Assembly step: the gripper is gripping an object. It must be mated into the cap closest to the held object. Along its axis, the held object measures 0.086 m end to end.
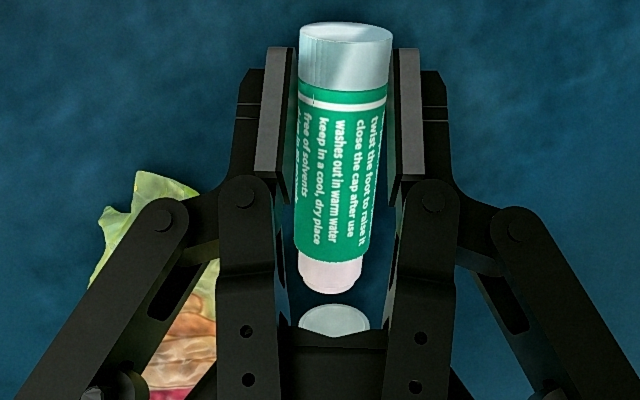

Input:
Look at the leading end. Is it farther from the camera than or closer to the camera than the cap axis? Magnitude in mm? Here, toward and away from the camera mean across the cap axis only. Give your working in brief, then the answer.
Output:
Leading end at (329, 277), cap at (333, 324)
Gap along the axis ≈ 19.2 mm
Pushed straight in, it lands at (329, 320)
Its miss has a component of 4.0 px farther from the camera
Scale that way ≈ 1.69 px/mm
Offset = 4.0 / 1.69 = 2.4 mm
So: farther, 2.4 mm

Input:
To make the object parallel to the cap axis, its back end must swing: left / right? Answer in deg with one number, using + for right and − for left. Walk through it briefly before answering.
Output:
Leading end at (329, 277)
50 mm back along its center line: (337, 150)
If it were straight, that would be at (326, 144)
The difference has a component of 11.6 px right
At about 3.18 px/mm, that's 11.6 / 3.18 = 3.6 mm
Its back end leans asin(3.6 / 50) = 4° that way, so its leading end points left
So: -4

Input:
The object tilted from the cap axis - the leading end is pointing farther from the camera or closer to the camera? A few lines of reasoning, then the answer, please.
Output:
If it were straight, the object would be seen about 57° from end-on
It's seen about 51° from end-on
Its back end leans 57 - 51 = 6° closer to the camera, so its leading end points farther from the camera
So: farther
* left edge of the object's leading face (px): (302, 276)
